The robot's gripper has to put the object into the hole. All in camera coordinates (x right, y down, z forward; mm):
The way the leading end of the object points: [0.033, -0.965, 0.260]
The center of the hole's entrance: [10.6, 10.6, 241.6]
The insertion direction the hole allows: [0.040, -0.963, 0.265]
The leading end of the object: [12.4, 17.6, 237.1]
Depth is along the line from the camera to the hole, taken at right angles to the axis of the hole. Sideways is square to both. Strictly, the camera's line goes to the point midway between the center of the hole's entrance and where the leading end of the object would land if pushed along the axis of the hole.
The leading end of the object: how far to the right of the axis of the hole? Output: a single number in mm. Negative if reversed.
2.2
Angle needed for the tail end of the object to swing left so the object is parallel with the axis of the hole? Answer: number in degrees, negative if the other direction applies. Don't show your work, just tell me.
0.4
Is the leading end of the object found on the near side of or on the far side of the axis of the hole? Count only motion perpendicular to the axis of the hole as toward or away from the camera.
Near side
